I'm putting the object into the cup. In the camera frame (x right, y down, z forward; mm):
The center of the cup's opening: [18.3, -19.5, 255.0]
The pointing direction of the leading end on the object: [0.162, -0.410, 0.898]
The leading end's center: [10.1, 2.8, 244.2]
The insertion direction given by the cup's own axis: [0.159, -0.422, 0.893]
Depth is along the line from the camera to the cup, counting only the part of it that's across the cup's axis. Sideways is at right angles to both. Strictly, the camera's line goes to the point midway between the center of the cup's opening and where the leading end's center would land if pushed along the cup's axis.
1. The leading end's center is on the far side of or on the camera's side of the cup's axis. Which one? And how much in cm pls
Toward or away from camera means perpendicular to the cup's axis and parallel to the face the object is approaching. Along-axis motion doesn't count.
far side, 1.6 cm
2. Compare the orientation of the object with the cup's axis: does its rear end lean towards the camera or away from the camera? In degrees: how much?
towards, 1 deg
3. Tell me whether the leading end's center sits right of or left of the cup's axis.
left
